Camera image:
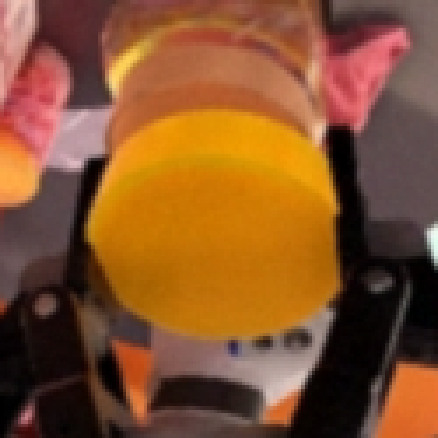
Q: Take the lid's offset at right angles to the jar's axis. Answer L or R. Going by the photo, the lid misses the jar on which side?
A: R

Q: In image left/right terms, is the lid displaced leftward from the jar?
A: No

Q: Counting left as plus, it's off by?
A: -5 mm

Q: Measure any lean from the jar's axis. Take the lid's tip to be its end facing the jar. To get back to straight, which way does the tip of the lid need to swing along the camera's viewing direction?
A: Toward the camera

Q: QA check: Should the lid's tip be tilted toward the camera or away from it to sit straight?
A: The tip should be tilted 13.2° toward the camera.
